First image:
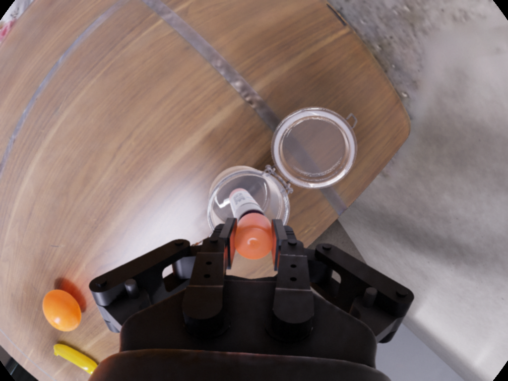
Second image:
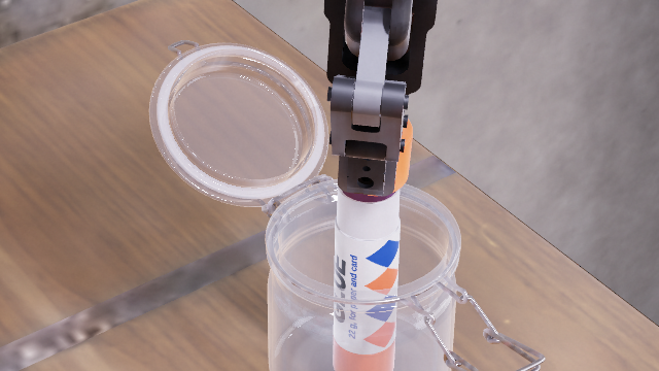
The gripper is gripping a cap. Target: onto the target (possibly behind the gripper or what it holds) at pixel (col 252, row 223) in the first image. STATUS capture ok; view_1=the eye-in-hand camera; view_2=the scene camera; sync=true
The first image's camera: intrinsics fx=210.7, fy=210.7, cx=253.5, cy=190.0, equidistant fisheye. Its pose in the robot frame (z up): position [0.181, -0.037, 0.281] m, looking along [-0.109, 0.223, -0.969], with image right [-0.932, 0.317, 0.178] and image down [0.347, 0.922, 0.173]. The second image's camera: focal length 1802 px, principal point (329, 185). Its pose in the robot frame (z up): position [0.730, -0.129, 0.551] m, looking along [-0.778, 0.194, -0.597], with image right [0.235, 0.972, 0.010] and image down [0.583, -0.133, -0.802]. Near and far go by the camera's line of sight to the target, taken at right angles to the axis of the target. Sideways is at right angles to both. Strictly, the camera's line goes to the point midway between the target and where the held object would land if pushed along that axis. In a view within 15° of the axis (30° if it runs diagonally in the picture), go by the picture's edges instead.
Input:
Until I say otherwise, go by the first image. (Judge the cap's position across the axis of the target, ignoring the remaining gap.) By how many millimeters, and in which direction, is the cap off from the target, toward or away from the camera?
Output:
1.8 mm away from the camera

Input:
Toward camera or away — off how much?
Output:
1.8 mm away from the camera.

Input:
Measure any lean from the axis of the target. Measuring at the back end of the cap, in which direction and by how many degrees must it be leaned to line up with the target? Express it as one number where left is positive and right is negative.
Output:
-12.0°

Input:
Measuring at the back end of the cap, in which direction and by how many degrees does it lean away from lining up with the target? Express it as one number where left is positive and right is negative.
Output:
+12.0°
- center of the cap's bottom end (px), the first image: (254, 229)
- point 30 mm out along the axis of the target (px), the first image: (260, 237)
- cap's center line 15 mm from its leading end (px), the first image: (253, 237)
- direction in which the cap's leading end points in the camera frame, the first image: [0.02, -0.23, 0.97]
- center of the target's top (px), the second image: (368, 184)
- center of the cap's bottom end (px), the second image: (374, 170)
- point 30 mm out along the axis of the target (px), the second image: (370, 123)
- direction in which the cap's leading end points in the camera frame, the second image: [-0.05, 0.66, 0.75]
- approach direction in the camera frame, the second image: [-0.01, 0.80, 0.60]
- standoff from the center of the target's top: 7.4 mm
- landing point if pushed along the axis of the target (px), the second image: (373, 185)
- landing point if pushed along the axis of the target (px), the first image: (252, 225)

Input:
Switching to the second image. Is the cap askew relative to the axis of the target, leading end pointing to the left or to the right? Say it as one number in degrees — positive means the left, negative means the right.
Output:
+2.8

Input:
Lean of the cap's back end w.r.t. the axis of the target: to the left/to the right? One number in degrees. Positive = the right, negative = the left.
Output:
+2.8

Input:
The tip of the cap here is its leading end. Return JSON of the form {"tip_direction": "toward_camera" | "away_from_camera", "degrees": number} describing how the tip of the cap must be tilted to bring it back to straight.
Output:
{"tip_direction": "toward_camera", "degrees": 11.8}

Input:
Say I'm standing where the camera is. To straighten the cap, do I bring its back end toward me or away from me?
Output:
Away
